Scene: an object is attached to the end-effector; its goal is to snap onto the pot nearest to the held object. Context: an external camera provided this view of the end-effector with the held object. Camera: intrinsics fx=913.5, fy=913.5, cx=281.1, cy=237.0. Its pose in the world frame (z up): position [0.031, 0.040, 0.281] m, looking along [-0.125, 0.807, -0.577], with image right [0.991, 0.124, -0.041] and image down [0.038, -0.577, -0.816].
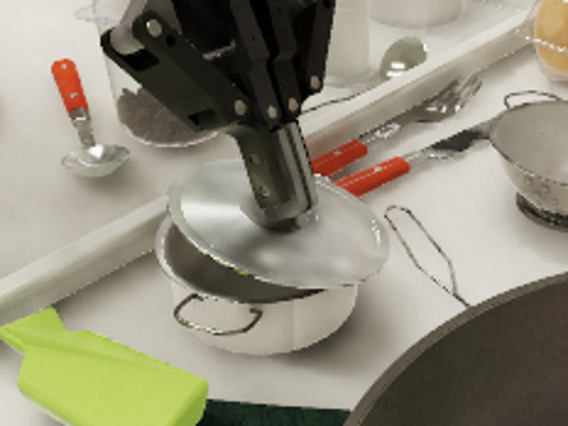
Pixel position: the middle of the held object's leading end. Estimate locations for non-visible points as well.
(279, 220)
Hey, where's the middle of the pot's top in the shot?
(262, 234)
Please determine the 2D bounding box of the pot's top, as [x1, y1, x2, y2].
[154, 178, 370, 303]
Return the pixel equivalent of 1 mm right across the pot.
2.2
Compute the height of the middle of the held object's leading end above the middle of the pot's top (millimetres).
18 mm
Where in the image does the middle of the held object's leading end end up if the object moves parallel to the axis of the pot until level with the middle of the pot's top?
(280, 253)
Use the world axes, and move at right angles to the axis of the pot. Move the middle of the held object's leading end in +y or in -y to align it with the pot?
+y
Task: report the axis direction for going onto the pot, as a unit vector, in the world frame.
[0.00, 0.00, -1.00]
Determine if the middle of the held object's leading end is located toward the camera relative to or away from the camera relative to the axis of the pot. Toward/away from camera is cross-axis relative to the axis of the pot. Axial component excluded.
Toward
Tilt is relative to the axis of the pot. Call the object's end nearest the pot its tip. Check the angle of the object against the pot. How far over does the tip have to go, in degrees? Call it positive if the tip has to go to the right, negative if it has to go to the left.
+17°
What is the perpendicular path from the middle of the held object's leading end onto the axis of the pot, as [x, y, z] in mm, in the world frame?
[-10.3, 14.0, 0.0]
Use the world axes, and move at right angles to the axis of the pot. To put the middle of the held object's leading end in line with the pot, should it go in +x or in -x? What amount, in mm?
-x, 10 mm
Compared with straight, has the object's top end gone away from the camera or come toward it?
Away
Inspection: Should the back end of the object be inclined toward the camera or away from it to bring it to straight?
The back end should be inclined 3° toward the camera.
